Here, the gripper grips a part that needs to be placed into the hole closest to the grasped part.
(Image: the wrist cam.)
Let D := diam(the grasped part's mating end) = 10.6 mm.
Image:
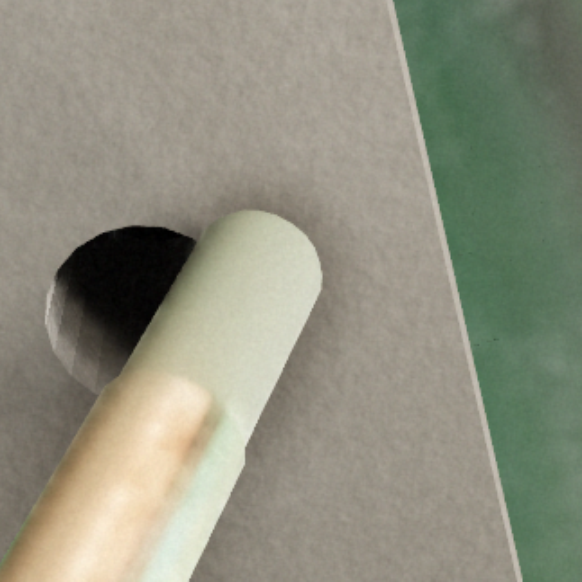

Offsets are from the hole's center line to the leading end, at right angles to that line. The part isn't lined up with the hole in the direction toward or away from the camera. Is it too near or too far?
Too near

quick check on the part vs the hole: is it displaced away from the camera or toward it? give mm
toward the camera, 7.2 mm

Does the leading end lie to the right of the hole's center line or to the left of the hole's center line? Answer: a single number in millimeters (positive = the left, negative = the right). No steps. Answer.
-9.6

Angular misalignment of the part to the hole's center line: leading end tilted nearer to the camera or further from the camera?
Nearer

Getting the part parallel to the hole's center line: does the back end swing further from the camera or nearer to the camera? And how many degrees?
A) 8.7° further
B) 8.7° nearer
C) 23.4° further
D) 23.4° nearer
D

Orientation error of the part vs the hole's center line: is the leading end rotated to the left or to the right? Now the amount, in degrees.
Right, 22.4°

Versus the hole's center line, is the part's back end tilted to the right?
No
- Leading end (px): [266, 252]
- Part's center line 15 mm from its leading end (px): [189, 395]
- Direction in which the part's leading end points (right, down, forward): [0.41, -0.60, 0.68]
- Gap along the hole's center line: 4.5 mm
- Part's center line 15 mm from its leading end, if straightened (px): [275, 335]
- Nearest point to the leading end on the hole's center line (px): [140, 340]
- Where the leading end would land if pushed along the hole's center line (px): [263, 232]
